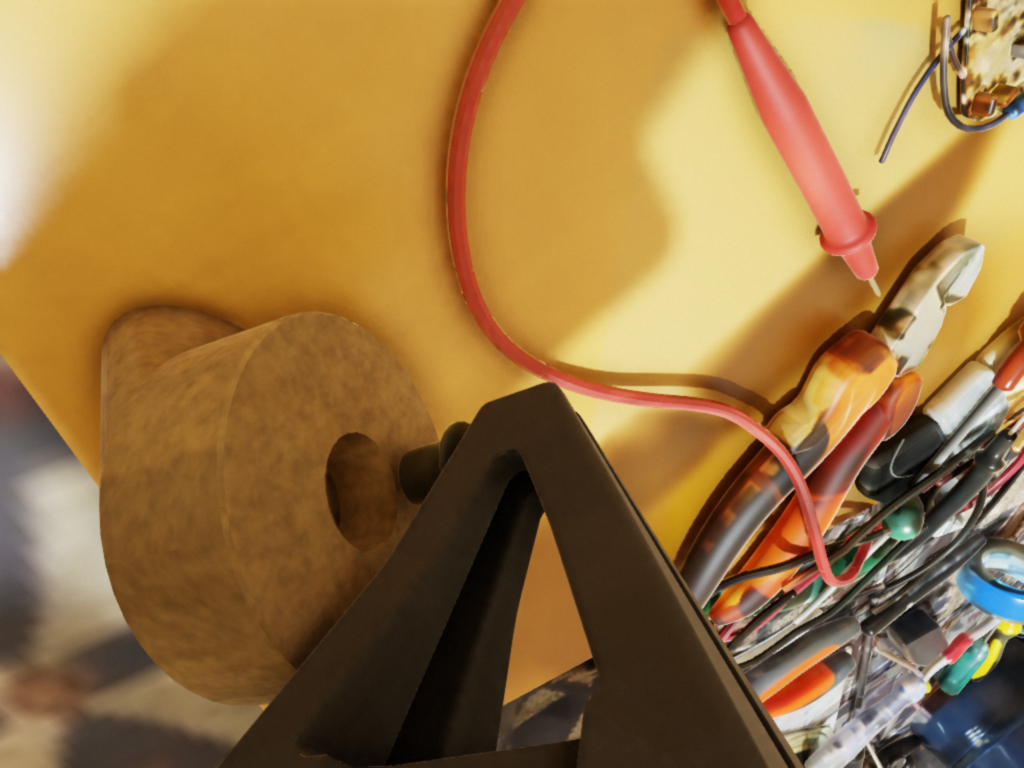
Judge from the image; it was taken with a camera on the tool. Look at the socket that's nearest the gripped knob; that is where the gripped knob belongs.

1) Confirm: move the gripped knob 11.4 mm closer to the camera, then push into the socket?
Not yet. Swing the gripped knob's tail end 5 degrees farther from the camera, pivoting on its leading end. Then make that move, and slide it straight in.

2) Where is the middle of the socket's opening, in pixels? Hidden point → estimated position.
(363, 491)

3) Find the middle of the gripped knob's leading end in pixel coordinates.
(415, 478)

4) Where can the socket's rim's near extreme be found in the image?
(327, 499)

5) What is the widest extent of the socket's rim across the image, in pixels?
122 px

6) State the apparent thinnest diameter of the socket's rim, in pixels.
70 px

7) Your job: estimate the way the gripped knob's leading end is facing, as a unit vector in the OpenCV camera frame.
[-0.87, 0.24, 0.44]

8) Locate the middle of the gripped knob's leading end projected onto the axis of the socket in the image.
(381, 487)
